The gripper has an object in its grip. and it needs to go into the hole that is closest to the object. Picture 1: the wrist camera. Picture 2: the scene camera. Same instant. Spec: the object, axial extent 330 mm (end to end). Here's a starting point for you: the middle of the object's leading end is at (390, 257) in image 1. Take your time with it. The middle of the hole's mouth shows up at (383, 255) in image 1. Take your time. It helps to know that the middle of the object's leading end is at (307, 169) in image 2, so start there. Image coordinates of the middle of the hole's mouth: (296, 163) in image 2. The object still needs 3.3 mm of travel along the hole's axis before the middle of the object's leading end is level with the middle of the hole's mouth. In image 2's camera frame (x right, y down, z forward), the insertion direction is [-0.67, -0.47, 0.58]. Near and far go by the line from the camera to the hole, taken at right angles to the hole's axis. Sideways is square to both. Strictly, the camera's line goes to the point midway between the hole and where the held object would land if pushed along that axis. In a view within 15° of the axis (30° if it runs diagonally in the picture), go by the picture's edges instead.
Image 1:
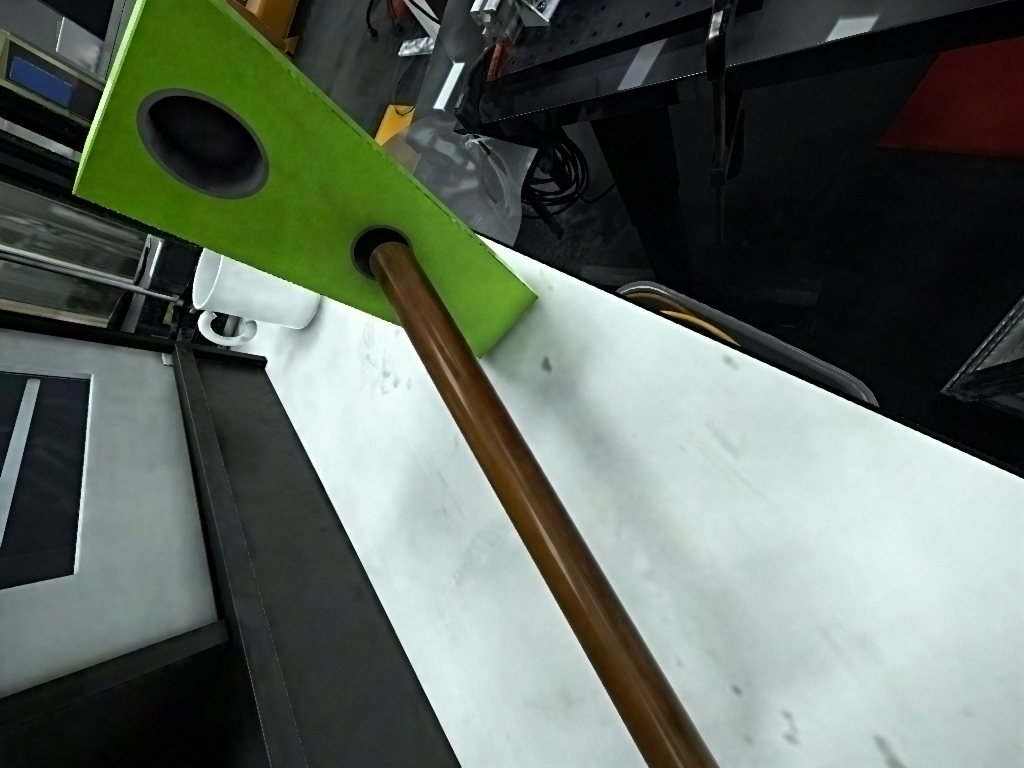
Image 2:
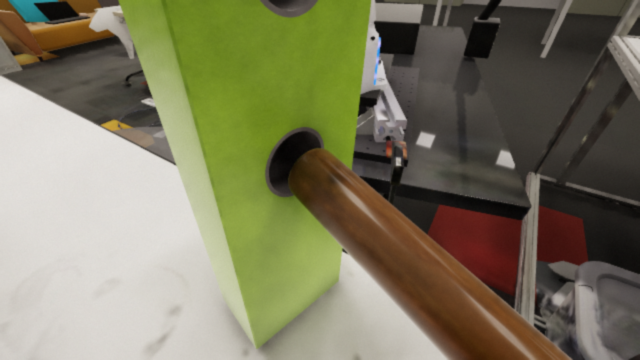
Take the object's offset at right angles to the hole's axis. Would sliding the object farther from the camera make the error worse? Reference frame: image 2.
Yes

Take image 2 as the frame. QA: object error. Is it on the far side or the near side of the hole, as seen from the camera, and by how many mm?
Far side, 1 mm

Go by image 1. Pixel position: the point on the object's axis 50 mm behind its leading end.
(450, 361)

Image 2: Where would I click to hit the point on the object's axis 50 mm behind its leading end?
(453, 310)

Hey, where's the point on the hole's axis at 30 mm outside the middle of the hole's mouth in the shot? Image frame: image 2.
(375, 218)

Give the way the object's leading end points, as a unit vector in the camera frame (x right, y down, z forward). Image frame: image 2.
[-0.60, -0.58, 0.56]

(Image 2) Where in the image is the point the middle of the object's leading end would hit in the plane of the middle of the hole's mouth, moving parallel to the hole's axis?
(300, 164)

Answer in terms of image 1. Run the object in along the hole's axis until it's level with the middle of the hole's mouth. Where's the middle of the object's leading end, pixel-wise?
(387, 253)
